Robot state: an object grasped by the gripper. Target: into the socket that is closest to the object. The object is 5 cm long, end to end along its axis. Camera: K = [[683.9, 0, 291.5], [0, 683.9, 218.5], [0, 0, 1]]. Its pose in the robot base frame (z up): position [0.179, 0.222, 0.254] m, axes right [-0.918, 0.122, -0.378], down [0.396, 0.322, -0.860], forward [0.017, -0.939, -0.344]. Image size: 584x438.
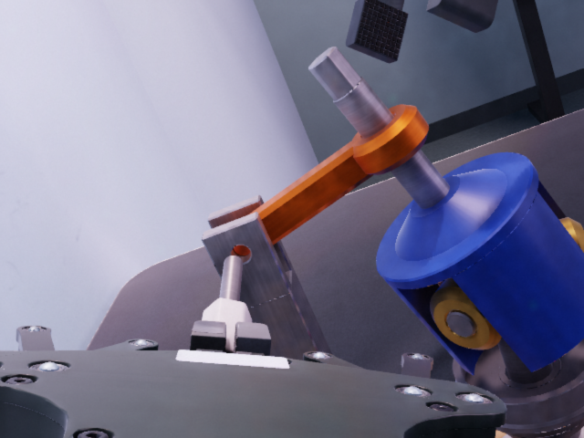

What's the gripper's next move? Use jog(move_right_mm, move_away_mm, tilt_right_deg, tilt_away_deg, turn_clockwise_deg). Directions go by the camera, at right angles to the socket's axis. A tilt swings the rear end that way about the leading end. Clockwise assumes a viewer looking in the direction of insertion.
jog(1.9, 0.0, -3, -7, 0)
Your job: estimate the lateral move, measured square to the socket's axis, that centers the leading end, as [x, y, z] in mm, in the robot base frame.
[-1.5, 0.2, -1.0]
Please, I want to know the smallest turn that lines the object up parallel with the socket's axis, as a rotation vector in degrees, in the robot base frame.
[7, -1, 1]
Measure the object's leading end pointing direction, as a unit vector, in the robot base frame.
[-0.17, -0.98, 0.13]
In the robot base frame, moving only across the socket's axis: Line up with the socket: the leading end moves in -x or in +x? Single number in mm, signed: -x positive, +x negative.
+1.5
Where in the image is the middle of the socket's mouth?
(240, 254)
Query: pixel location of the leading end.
(233, 261)
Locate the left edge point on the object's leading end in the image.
(224, 260)
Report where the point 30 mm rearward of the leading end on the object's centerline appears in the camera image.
(227, 320)
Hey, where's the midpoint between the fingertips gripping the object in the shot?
(227, 353)
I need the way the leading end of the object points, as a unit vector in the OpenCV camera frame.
[-0.01, -0.50, 0.87]
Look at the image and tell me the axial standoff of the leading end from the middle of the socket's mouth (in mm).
6.4 mm
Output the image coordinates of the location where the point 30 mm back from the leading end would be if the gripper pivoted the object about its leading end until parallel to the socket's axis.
(223, 308)
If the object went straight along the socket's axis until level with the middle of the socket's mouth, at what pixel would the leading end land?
(235, 253)
